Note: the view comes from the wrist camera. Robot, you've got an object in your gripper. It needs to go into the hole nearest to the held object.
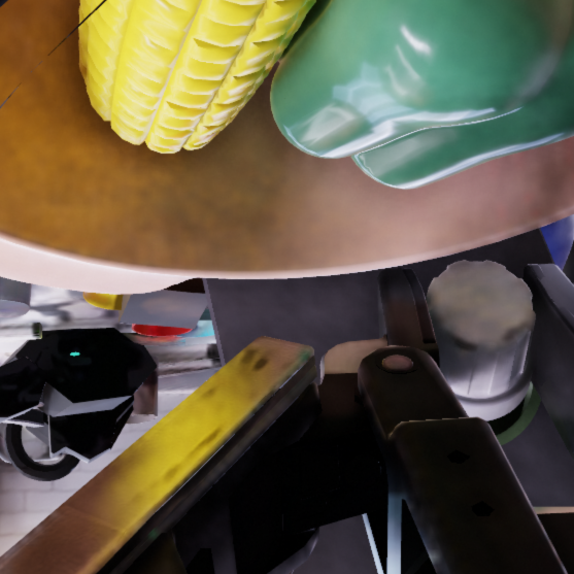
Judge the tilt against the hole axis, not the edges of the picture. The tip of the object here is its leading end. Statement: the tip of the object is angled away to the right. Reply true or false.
false

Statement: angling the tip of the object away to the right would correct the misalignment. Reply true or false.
true

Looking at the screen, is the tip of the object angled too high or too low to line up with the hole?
Too low
